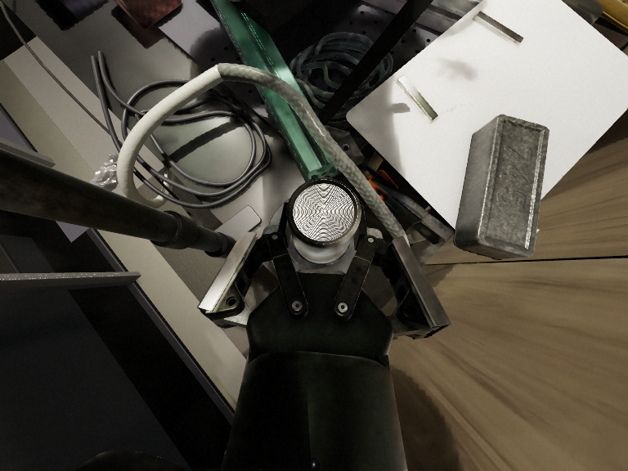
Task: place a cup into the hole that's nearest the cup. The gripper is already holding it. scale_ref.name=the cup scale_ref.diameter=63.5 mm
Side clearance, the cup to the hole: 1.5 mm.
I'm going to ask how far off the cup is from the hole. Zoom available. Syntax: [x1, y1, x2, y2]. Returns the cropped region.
[250, 160, 390, 300]
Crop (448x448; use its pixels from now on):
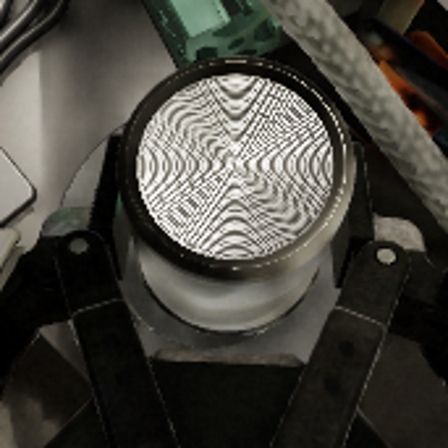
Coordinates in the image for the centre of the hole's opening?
(208, 249)
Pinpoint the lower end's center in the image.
(228, 241)
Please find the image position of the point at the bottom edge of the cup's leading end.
(229, 337)
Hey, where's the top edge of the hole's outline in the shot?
(208, 155)
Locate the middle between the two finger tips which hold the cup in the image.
(232, 148)
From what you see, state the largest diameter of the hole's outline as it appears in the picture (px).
195 px
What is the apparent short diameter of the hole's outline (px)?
192 px
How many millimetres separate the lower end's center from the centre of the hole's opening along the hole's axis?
Hard to tell from nearly end-on: roughly 0 to 15 mm. A look from the side would help.
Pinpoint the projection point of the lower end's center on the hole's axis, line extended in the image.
(208, 248)
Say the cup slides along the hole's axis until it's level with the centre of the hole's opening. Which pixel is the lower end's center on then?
(228, 243)
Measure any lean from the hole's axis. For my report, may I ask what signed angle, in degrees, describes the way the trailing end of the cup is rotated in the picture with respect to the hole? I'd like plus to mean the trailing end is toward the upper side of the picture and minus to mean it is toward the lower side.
+6°
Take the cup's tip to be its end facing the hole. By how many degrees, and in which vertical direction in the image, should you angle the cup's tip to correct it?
6° up
